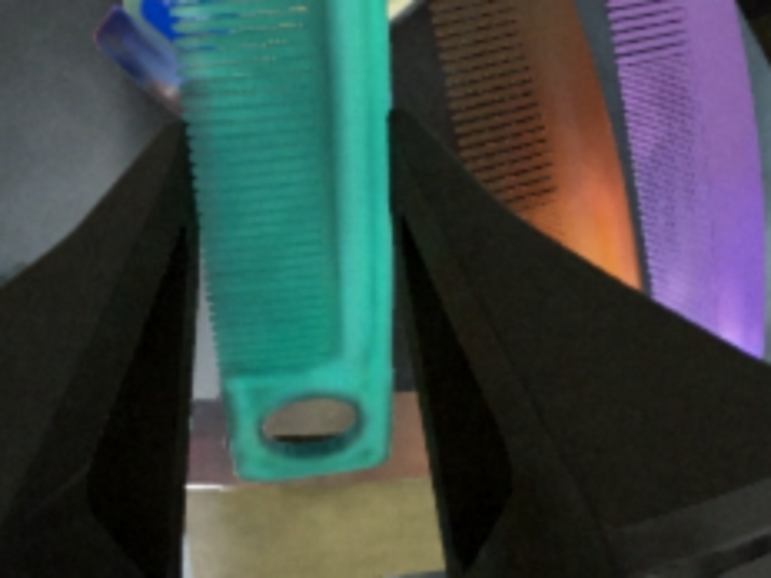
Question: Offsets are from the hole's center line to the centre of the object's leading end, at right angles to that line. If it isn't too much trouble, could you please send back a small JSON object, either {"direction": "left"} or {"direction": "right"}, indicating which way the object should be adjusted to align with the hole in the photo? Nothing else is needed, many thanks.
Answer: {"direction": "left"}
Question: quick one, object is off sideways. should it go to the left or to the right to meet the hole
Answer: to the left
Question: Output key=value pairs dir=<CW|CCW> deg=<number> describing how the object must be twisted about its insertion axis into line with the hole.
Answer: dir=CW deg=5
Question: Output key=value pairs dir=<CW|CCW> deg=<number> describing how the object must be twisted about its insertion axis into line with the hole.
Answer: dir=CW deg=5
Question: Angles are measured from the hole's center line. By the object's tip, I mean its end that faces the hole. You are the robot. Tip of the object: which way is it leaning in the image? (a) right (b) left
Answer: a
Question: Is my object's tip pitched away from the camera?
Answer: Yes.
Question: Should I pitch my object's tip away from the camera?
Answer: No.
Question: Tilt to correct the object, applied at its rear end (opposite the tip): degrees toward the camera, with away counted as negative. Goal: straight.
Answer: -10°
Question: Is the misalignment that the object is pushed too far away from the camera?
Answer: No
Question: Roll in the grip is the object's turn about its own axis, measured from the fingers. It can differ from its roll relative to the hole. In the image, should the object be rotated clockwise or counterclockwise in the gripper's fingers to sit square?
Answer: clockwise
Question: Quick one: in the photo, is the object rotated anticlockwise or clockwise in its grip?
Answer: It's rotated anticlockwise in its grip.
